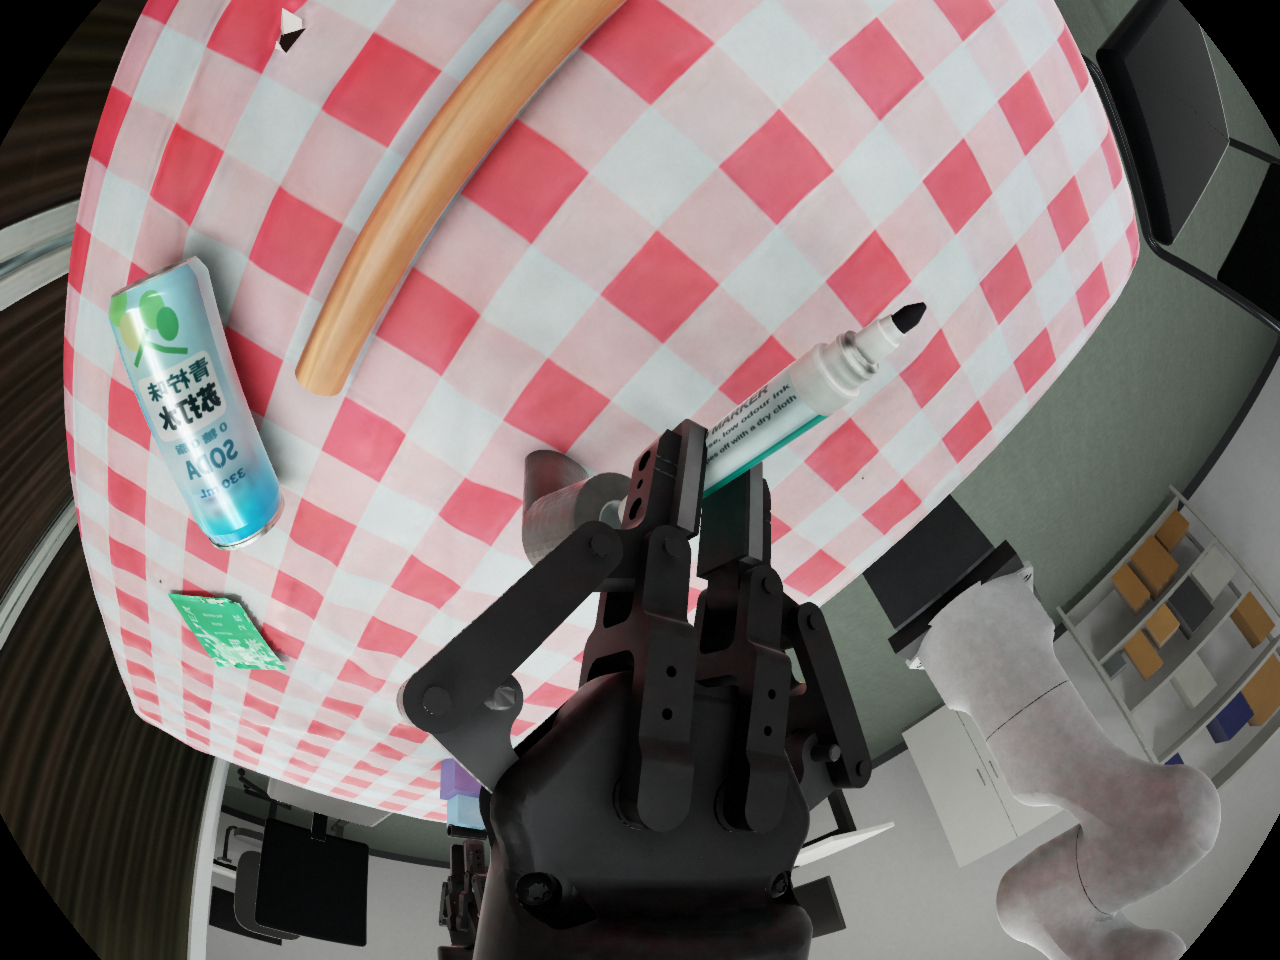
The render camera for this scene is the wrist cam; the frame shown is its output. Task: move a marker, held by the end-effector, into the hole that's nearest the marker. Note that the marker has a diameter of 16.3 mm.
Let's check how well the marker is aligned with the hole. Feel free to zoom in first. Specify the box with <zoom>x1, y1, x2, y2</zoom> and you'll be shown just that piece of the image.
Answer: <zoom>520, 330, 800, 610</zoom>
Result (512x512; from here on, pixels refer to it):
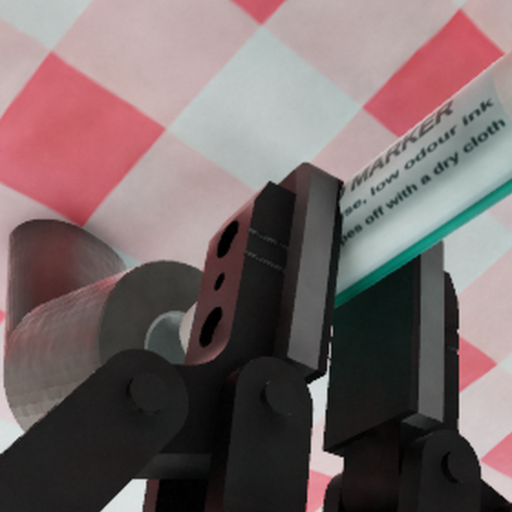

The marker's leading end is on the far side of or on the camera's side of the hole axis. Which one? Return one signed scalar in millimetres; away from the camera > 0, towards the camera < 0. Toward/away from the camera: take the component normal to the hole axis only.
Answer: -4

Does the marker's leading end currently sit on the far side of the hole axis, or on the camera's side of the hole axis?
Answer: camera's side

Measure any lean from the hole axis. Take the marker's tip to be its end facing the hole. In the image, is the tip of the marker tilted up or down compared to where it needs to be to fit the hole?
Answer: down

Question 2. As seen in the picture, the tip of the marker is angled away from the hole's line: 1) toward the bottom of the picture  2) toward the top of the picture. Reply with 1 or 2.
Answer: 1

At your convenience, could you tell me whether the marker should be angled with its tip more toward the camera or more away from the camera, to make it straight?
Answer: Toward

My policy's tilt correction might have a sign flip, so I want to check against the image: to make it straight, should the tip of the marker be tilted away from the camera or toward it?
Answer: The tip should be tilted toward the camera.
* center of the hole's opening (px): [179, 353]
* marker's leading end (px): [210, 340]
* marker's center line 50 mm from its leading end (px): [358, 234]
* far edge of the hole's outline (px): [209, 346]
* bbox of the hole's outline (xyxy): [147, 315, 210, 391]
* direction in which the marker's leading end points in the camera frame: [-0.49, 0.40, 0.77]
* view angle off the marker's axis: 37°

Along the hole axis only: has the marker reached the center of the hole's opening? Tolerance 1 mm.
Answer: no
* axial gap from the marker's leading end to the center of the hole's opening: 17 mm
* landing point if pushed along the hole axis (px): [163, 352]
